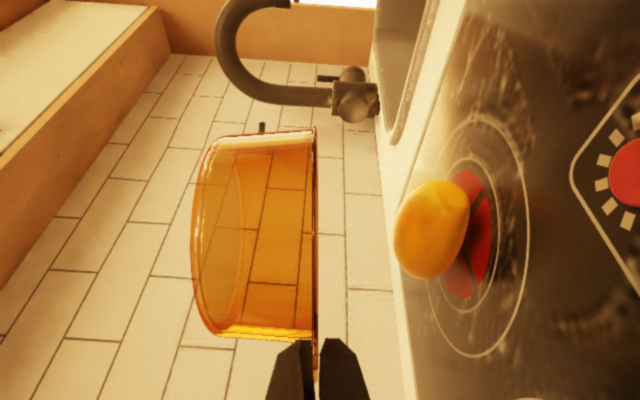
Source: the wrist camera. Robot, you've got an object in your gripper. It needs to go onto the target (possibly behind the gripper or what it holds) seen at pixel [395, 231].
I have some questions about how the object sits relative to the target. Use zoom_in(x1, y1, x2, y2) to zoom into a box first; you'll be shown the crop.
zoom_in(150, 50, 500, 400)
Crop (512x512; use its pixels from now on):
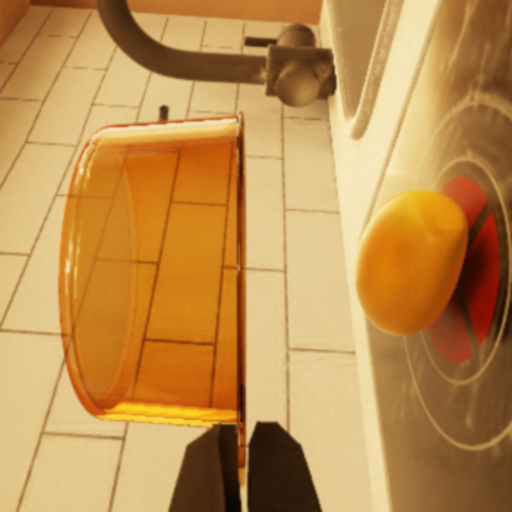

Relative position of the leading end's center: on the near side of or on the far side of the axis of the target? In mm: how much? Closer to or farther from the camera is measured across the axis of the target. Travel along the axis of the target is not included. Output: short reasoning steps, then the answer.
Leading end at [243, 268], target at [359, 264]
Gap along the axis ≈ 31.7 mm
Pushed straight on, it lands at [357, 275]
Its miss has a component of 1.7 px to the far side
Scale that way ≈ 0.85 px/mm
Offset = 1.7 / 0.85 = 2.0 mm
Answer: Far side, 2.0 mm

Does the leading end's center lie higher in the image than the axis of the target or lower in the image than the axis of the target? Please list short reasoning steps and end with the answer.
Leading end at [243, 268], target at [359, 264]
Gap along the axis ≈ 31.7 mm
Pushed straight on, it lands at [357, 275]
Its miss has a component of 10.5 px toward the bottom of the picture
Scale that way ≈ 3.64 px/mm
Offset = 10.5 / 3.64 = 2.9 mm
Answer: Lower

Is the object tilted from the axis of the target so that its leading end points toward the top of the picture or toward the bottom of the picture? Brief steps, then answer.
Leading end at [243, 268]
30 mm back along its center line: [134, 268]
If it were straight, that would be at [135, 261]
The difference has a component of 7.2 px toward the bottom of the picture
At about 3.64 px/mm, that's 7.2 / 3.64 = 2.0 mm
Its rear end leans asin(2.0 / 30) = 4° that way, so its leading end points toward the top of the picture
Answer: Up

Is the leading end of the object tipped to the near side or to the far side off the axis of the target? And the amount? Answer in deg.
0°
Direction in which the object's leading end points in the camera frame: [1.00, 0.00, 0.02]
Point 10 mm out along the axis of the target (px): [323, 262]
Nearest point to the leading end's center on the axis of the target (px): [244, 257]
